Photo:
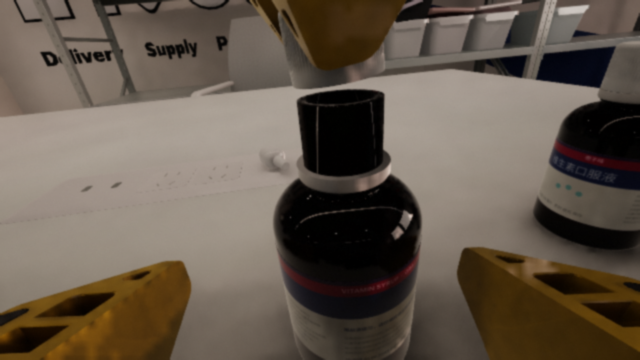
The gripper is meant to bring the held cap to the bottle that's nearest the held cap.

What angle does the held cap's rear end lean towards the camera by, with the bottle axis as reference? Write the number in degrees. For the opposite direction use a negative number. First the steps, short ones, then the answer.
If it were straight, the held cap would be seen about 83° from end-on
It's seen about 82° from end-on
Its rear end leans 83 - 82 = 1° towards the camera, so its bottom points away from the camera
So: 1
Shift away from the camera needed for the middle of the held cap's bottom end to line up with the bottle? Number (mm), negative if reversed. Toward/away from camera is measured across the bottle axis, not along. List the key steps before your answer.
Bottom at [337, 77], bottle at [339, 96]
Gap along the axis ≈ 3.6 mm
Pushed straight on, it lands at [338, 90]
Its miss has a component of 6.9 px away from the camera
Scale that way ≈ 0.61 px/mm
Offset = 6.9 / 0.61 = 11.3 mm
So: -11.3
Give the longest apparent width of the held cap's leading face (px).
94 px
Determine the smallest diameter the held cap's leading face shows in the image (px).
14 px
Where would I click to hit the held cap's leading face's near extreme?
[338, 85]
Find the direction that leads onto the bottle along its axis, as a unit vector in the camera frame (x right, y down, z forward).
[0.08, 0.89, 0.45]
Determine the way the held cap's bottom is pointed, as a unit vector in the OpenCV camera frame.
[0.18, 0.86, 0.47]
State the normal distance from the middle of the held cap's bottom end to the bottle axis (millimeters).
11.3 mm
